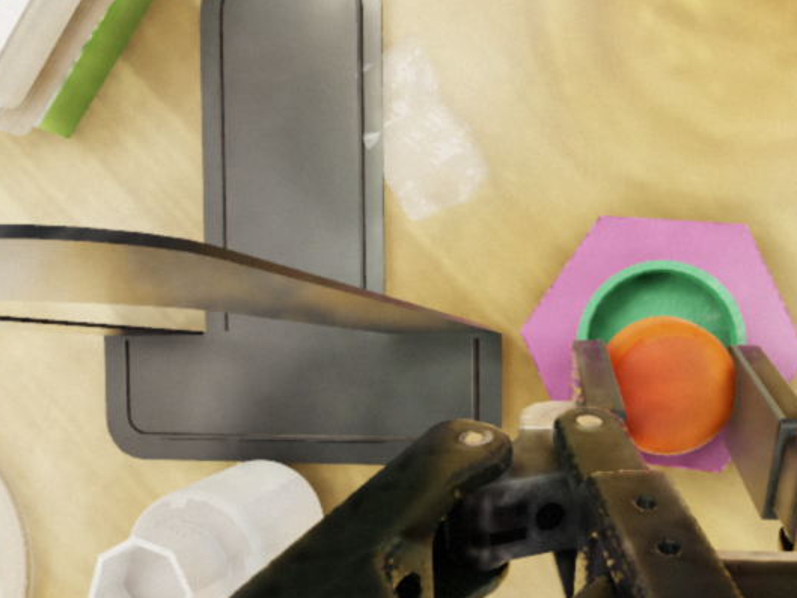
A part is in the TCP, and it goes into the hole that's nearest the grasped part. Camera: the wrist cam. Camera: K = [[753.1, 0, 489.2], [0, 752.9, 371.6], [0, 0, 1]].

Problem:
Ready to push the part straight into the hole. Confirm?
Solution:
Not yet. Tilt the part's rear end 10° left and 10° toward the top of the picture, pivoting on its leading end. Shift the part 8 mm toward the top of the picture. Then push it straight in.
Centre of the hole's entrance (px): (659, 343)
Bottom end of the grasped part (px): (659, 379)
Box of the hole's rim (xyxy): [585, 268, 736, 417]
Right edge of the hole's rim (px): (737, 343)
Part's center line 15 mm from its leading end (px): (675, 395)
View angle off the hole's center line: 3°
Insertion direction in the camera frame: [0.17, -0.04, 0.98]
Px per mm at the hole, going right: 4.3
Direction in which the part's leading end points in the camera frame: [0.00, -0.22, 0.98]
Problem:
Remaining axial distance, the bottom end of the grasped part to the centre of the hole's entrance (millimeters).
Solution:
Unclear when looking along the axis: about 0 to 19 mm. A look from the side would settle it.
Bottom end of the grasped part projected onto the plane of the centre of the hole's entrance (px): (657, 377)
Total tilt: 14°
